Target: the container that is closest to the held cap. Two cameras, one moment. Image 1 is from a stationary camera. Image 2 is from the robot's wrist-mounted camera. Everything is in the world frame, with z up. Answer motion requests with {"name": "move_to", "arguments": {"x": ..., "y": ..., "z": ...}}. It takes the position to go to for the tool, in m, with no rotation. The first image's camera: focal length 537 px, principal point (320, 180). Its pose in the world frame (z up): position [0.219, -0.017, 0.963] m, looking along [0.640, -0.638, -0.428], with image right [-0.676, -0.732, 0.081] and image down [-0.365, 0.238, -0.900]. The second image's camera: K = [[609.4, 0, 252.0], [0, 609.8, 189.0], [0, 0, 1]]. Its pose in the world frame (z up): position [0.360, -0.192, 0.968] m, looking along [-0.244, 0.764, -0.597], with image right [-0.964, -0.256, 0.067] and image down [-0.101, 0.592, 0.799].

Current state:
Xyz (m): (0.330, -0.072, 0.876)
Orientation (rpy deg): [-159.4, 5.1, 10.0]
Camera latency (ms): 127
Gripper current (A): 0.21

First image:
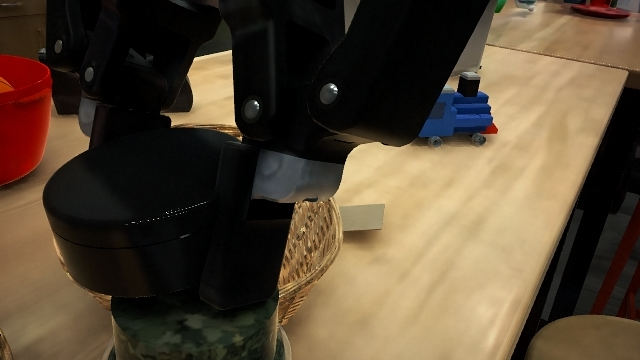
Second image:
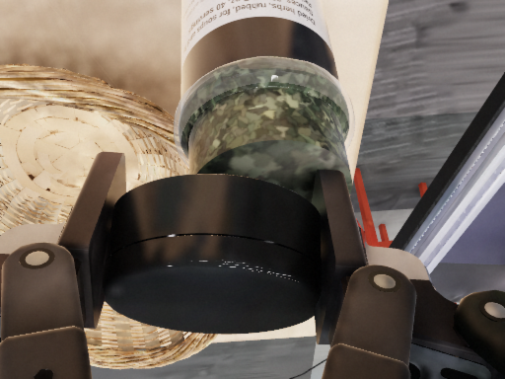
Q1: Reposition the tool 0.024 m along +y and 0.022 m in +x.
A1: {"name": "move_to", "arguments": {"x": 0.352, "y": -0.048, "z": 0.876}}
